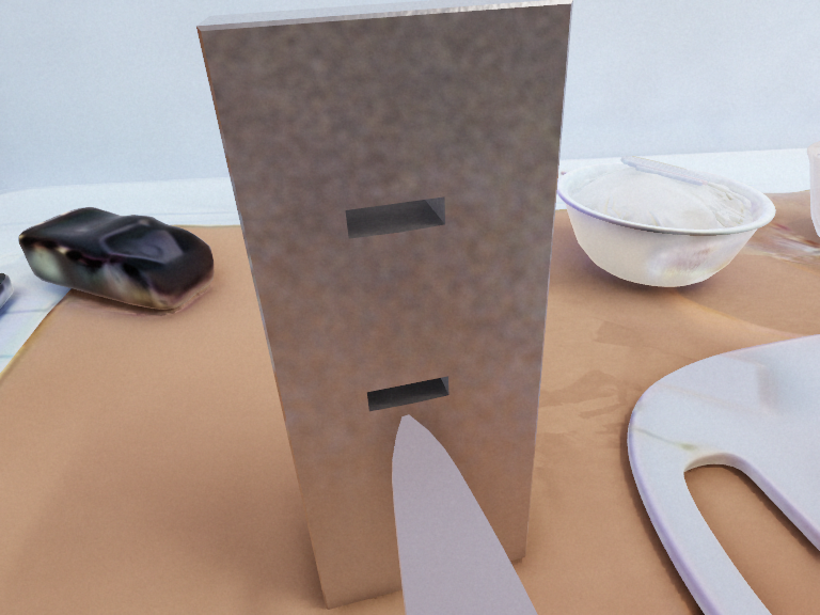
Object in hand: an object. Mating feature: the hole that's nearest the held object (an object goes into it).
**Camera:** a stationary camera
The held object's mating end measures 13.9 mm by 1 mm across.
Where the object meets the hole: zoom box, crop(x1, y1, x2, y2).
crop(200, 225, 590, 615)
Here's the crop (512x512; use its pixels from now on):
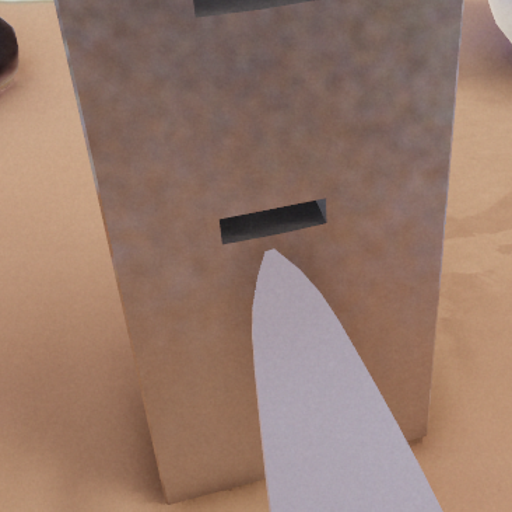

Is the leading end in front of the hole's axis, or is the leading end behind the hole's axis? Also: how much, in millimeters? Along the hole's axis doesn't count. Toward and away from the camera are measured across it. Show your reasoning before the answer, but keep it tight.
Leading end at (270, 251), hole at (274, 221)
Gap along the axis ≈ 13.6 mm
Pushed straight in, it lands at (250, 197)
Its miss has a component of 31.1 px toward the viewer
Scale that way ≈ 4.62 px/mm
Offset = 31.1 / 4.62 = 6.7 mm
Answer: in front, 6.7 mm

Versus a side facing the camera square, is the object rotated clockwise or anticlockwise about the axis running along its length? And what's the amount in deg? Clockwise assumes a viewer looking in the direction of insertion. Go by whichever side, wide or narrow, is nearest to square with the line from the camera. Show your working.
Across its leading end, its midline runs from (260, 251) to (279, 250)
Square to the camera, that would run from (261, 254) to (279, 248)
So it's rolled about 22° clockwise
Answer: clockwise, 22°

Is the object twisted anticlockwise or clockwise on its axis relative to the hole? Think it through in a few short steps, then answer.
Across its leading end, its midline runs from (260, 251) to (279, 250)
Matched to the hole, that would run from (260, 253) to (279, 249)
So it's rolled about 11° clockwise
Answer: clockwise

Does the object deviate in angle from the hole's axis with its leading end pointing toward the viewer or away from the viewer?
toward

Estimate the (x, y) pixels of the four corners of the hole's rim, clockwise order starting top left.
(219, 219), (326, 198), (326, 224), (222, 245)

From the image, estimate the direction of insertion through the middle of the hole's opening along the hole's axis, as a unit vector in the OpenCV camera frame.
[-0.24, -0.49, 0.84]

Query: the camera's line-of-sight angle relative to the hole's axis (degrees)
41°

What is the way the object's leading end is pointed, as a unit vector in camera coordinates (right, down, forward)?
[-0.24, -0.54, 0.81]

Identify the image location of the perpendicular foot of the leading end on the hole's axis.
(295, 276)

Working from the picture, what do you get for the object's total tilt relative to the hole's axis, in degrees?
3°
